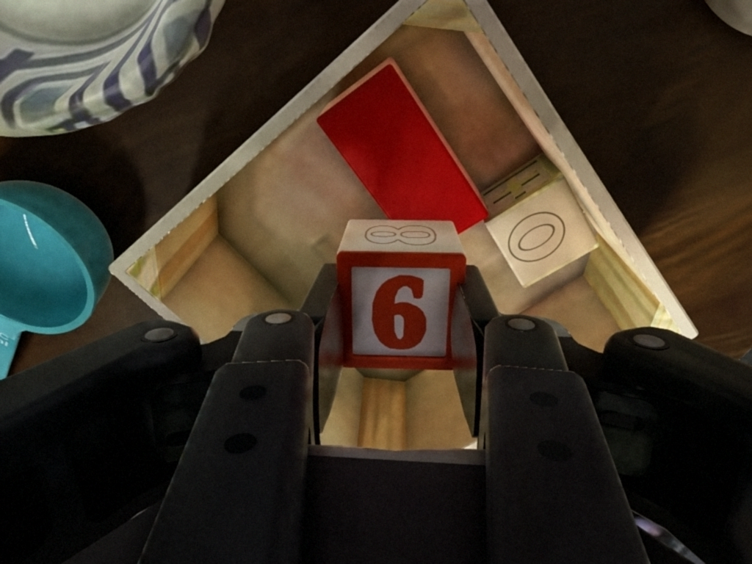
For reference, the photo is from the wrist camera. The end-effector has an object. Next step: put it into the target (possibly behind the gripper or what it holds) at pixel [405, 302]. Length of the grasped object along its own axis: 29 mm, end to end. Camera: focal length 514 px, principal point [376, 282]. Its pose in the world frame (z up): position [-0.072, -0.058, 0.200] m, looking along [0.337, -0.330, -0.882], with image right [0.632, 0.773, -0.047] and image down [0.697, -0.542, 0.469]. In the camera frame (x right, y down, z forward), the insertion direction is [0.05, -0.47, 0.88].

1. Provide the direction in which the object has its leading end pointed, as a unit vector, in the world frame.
[0.09, -0.07, -0.99]

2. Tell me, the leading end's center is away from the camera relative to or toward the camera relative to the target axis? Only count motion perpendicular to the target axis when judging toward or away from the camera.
Toward

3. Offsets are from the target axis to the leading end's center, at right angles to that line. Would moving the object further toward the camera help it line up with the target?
No

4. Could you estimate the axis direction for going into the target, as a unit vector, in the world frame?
[0.00, 0.00, -1.00]

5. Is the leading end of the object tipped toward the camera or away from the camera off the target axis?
Away

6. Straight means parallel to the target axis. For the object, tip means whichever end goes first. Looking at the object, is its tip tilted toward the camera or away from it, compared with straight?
away

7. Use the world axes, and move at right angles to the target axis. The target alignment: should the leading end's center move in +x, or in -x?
+x

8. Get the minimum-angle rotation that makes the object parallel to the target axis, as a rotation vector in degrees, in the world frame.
[4, 5, 0]

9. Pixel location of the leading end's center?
[399, 269]

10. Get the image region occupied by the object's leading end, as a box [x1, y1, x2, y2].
[348, 218, 453, 317]

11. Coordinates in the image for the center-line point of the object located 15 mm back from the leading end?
[399, 289]

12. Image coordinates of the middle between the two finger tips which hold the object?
[400, 299]

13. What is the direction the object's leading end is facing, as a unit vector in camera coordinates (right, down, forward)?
[0.05, -0.36, 0.93]

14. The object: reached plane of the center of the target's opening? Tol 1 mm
No

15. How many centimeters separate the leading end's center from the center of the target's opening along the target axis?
0.9 cm

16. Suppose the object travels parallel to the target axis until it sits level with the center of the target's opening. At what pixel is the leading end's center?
[399, 255]
